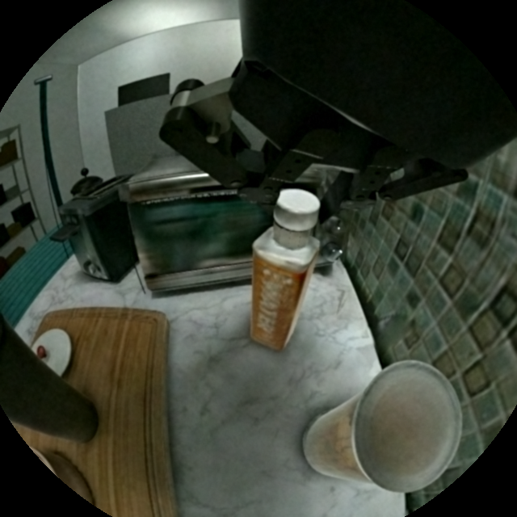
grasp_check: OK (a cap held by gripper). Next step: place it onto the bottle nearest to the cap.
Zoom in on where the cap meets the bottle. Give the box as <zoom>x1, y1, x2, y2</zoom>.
<zoom>240, 180, 340, 280</zoom>
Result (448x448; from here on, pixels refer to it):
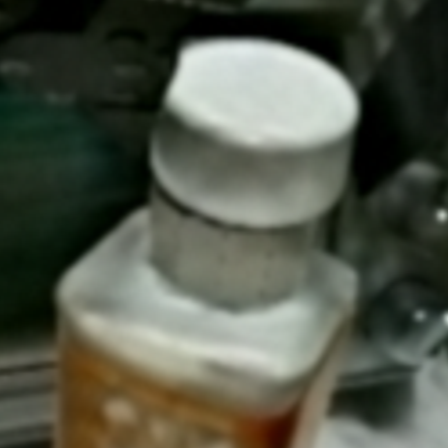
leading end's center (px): x=248, y=167
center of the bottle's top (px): x=236, y=190
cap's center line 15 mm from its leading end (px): x=257, y=109
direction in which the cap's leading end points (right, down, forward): [-0.02, 0.67, 0.74]
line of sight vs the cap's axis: 55°
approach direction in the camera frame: [-0.05, 0.80, 0.60]
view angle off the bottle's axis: 64°
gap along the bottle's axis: 5 mm
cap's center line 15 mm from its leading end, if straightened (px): x=257, y=103
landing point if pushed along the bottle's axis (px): x=244, y=188
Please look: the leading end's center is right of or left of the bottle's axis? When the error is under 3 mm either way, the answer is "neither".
neither
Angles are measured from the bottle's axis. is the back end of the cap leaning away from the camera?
no
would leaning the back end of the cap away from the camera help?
yes
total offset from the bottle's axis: 2 mm
